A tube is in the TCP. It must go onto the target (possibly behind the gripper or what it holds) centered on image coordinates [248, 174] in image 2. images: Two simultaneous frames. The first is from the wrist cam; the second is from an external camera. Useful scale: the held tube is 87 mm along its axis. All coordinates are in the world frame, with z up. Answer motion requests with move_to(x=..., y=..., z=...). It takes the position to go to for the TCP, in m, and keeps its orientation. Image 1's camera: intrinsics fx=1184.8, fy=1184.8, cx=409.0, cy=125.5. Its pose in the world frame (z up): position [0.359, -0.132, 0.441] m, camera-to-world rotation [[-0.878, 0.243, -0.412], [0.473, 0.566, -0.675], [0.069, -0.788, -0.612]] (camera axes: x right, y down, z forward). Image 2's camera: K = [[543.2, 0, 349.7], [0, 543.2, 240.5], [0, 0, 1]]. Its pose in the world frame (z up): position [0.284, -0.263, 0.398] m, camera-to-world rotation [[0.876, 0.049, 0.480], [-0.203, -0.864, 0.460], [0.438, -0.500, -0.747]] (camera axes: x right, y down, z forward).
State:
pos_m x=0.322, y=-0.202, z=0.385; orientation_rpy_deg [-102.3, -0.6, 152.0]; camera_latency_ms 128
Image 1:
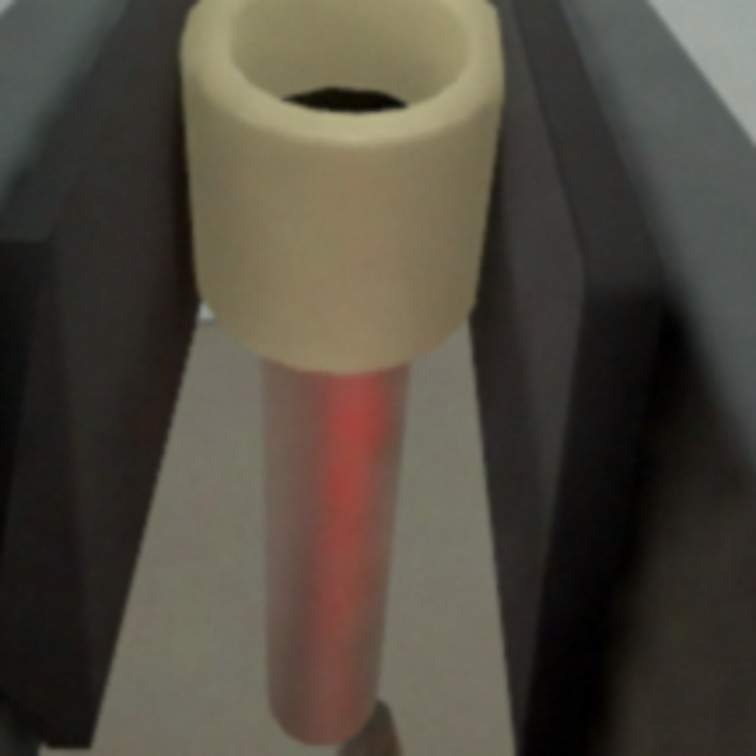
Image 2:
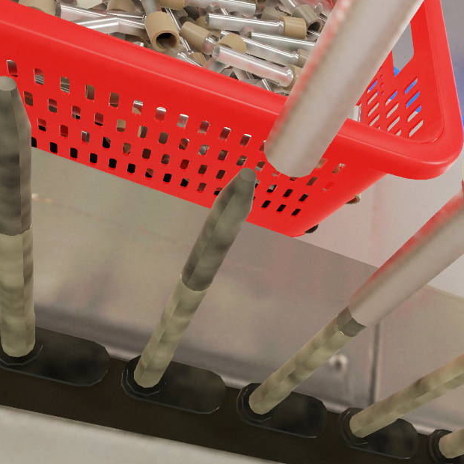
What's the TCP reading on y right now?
-0.202 m
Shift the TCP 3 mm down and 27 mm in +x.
move_to(x=0.349, y=-0.202, z=0.382)
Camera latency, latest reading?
128 ms
